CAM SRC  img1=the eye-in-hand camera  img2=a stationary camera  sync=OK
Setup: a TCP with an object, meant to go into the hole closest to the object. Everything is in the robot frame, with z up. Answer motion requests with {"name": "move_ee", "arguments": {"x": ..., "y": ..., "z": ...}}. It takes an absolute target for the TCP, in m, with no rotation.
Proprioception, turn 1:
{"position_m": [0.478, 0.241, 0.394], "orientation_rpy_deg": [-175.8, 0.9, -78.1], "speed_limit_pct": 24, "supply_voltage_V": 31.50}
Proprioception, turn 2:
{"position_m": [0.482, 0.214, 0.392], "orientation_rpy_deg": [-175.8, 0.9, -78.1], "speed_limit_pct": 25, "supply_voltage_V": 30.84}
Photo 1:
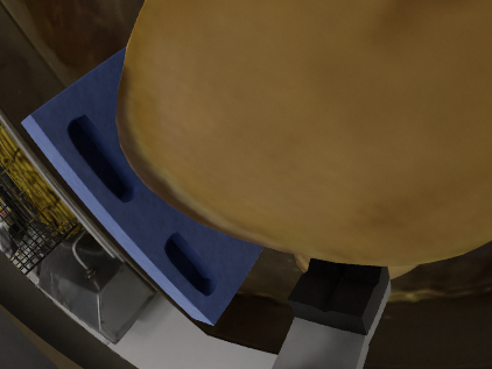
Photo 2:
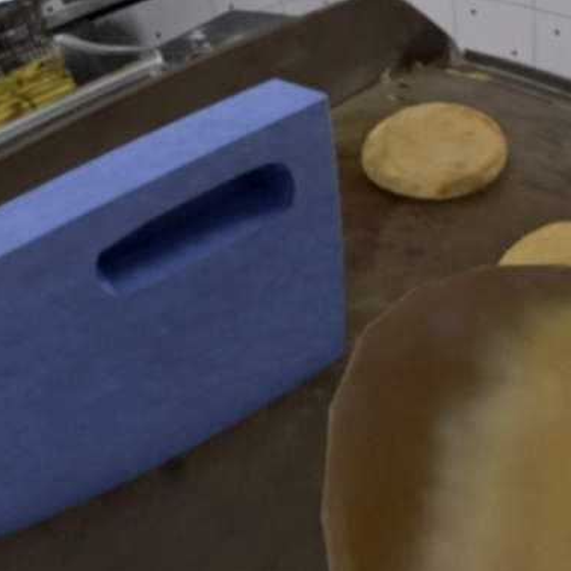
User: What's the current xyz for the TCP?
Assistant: [0.482, 0.214, 0.392]

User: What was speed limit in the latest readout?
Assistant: 25%

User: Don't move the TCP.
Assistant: {"name": "move_ee", "arguments": {"x": 0.482, "y": 0.214, "z": 0.392}}
